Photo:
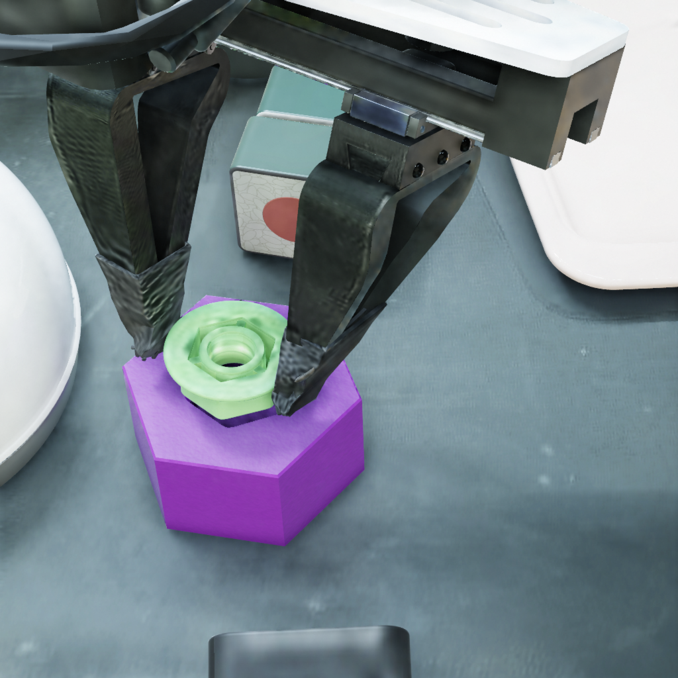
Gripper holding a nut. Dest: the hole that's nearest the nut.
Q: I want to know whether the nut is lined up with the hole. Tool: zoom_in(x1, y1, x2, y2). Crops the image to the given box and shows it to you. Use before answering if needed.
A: zoom_in(110, 260, 340, 490)
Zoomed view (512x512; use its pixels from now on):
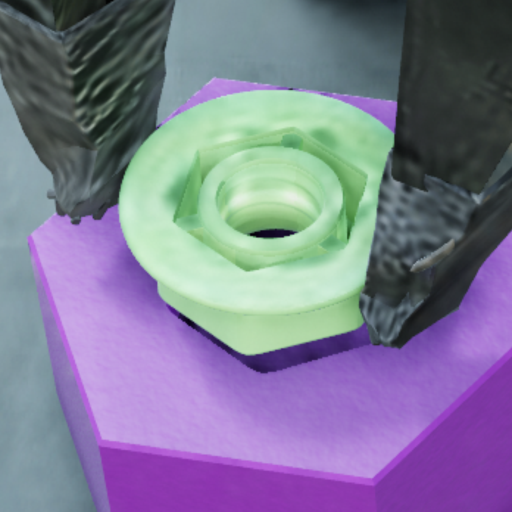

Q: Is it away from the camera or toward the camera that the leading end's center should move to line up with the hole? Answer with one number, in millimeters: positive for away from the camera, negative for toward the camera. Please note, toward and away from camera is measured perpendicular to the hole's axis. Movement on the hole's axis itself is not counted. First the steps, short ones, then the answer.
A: Leading end at (274, 271), hole at (290, 270)
Gap along the axis ≈ 3.1 mm
Pushed straight in, it lands at (276, 287)
Its miss has a component of 15.3 px toward the camera
Scale that way ≈ 6.78 px/mm
Offset = 15.3 / 6.78 = 2.3 mm
=> 2.3

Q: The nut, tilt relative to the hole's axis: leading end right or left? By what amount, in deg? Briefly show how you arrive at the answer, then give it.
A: Leading end at (274, 271)
10 mm back along its center line: (271, 211)
If it were straight, that would be at (267, 217)
The difference has a component of 4.6 px right
At about 8.79 px/mm, that's 4.6 / 8.79 = 0.5 mm
Its rear end leans asin(0.5 / 10) = 3° that way, so its leading end points left
=> left, 3 deg

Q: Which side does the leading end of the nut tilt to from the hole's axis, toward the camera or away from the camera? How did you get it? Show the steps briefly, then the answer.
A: Leading end at (274, 271)
10 mm back along its center line: (271, 211)
If it were straight, that would be at (267, 217)
The difference has a component of 5.1 px away from the camera
At about 6.85 px/mm, that's 5.1 / 6.85 = 0.7 mm
Its rear end leans asin(0.7 / 10) = 4° that way, so its leading end points toward the camera
=> toward
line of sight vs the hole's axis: 38 deg
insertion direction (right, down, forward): [0.03, 0.63, 0.78]
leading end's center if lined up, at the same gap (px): (288, 254)
